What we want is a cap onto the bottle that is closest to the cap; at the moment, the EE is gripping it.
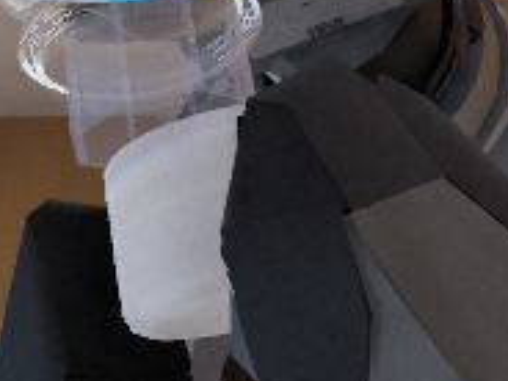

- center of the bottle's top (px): (166,131)
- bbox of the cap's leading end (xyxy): [103, 99, 343, 193]
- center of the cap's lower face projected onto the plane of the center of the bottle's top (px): (220,120)

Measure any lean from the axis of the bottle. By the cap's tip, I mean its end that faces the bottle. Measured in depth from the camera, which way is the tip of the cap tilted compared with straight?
Toward the camera

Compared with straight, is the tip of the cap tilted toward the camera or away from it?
The tip is tilted 4° toward the camera.
